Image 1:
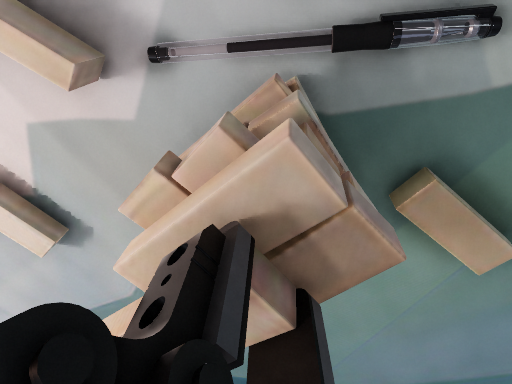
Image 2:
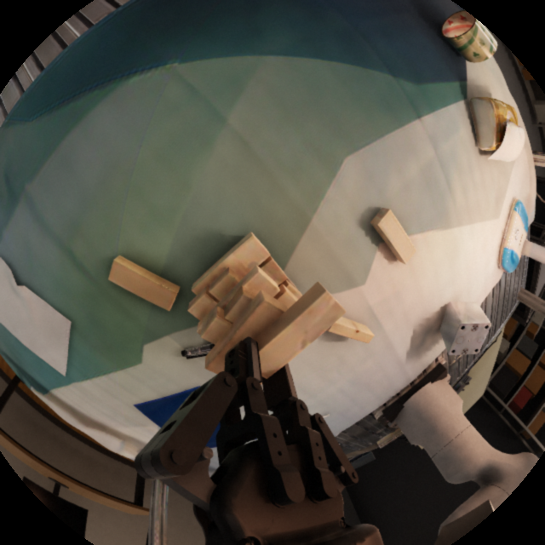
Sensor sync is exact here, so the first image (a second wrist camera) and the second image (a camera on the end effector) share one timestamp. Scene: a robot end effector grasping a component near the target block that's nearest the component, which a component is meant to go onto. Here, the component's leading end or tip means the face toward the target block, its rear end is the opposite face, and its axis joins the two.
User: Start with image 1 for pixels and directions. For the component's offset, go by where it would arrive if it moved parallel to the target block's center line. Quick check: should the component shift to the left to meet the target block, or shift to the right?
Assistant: It should shift to the right.
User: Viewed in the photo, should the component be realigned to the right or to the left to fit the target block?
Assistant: Right
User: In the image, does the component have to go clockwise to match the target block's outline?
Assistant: No.
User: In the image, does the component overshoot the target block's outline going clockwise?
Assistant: Yes.
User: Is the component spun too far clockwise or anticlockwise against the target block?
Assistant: clockwise
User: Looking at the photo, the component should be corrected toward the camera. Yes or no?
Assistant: Yes
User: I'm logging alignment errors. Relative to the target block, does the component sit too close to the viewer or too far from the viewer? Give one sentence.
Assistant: It sits too far from the viewer.
